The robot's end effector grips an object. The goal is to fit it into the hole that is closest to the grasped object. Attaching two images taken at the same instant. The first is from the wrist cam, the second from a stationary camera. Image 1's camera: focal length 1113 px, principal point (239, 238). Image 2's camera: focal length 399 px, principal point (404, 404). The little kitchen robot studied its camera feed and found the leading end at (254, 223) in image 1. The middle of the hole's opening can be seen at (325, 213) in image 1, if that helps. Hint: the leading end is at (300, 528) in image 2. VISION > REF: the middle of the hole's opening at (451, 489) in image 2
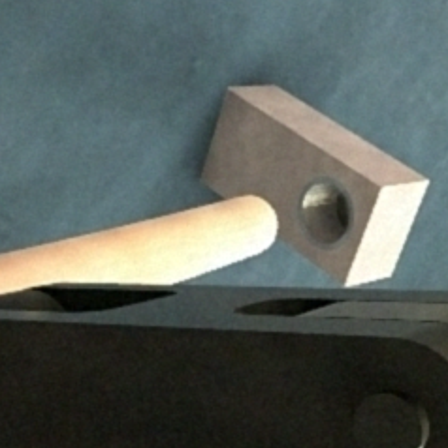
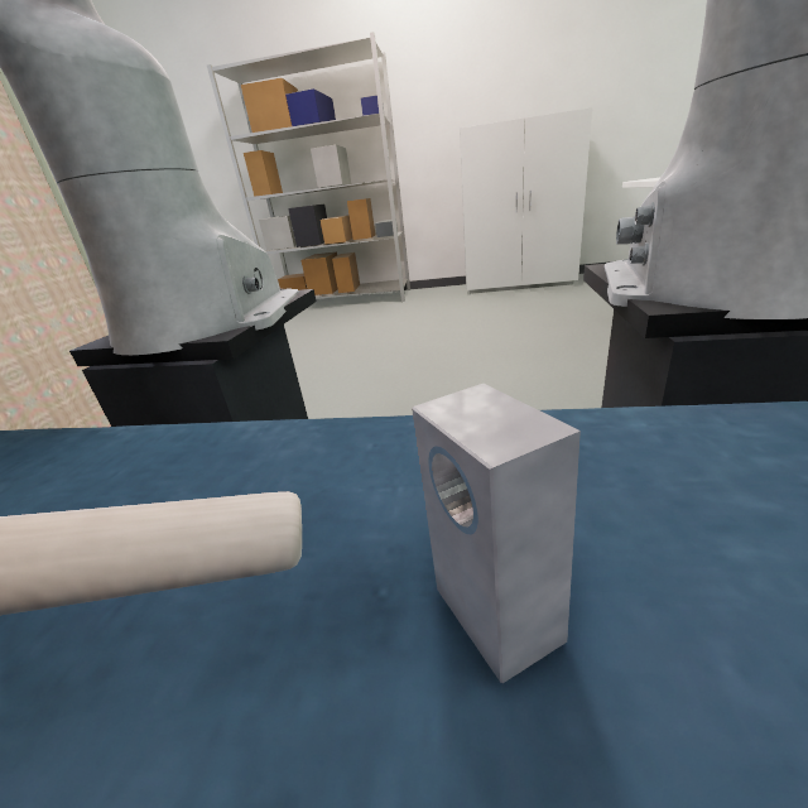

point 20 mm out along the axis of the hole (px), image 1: (275, 221)
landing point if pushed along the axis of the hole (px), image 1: (337, 209)

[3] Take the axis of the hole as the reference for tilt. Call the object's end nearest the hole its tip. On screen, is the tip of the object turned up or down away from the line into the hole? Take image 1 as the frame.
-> up

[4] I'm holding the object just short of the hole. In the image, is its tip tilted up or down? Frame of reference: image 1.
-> Up
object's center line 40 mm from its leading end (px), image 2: (49, 553)
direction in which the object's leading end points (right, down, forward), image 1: [0.47, -0.13, 0.87]
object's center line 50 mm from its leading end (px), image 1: (147, 251)
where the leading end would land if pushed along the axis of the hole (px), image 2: (442, 470)
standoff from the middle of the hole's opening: 32.3 mm
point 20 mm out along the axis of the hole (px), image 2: (367, 525)

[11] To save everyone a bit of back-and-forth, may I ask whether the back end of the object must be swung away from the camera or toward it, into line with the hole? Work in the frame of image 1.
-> Away

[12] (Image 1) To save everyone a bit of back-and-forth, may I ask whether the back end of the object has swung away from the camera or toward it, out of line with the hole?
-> Toward

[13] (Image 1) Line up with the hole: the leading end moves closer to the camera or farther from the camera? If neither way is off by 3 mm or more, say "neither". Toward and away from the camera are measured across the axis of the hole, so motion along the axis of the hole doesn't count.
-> farther

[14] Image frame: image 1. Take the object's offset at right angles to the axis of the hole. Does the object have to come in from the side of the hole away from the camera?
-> No
